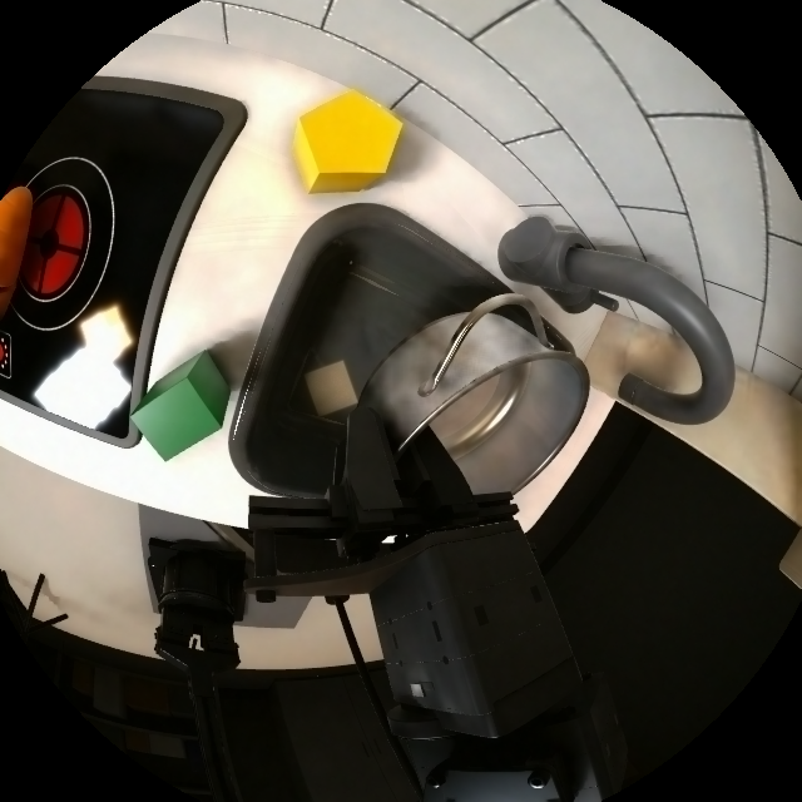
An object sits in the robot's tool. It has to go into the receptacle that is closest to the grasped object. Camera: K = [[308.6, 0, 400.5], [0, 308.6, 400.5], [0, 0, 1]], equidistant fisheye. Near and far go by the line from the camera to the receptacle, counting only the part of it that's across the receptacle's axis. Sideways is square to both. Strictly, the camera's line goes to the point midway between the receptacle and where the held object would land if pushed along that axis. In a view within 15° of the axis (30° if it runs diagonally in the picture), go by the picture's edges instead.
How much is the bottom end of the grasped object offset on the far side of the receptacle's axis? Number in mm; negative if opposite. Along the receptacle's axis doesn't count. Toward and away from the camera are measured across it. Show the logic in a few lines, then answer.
Leading end at (444, 394), receptacle at (443, 411)
Gap along the axis ≈ 12.8 mm
Pushed straight in, it lands at (434, 385)
Its miss has a component of 23.9 px nearer to the camera
Scale that way ≈ 1.24 px/mm
Offset = 23.9 / 1.24 = 19.3 mm
So: -19.3

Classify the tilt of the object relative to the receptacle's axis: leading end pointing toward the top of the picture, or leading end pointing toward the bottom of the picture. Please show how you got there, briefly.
Leading end at (444, 394)
50 mm back along its center line: (493, 458)
If it were straight, that would be at (497, 440)
The difference has a component of 16.3 px toward the bottom of the picture
At about 2.15 px/mm, that's 16.3 / 2.15 = 7.6 mm
Its tail end leans asin(7.6 / 50) = 9° that way, so its leading end points toward the top of the picture
So: Up

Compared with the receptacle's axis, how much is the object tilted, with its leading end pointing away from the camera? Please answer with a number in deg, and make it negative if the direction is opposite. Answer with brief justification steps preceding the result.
If it were straight, the object would be seen about 40° from end-on
It's seen about 51° from end-on
Its tail end leans 51 - 40 = 11° further from the camera, so its leading end points nearer to the camera
So: -11

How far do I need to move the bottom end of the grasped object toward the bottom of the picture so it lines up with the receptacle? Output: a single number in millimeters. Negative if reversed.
8.0

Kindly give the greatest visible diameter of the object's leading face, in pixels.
166

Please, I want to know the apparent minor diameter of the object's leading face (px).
109
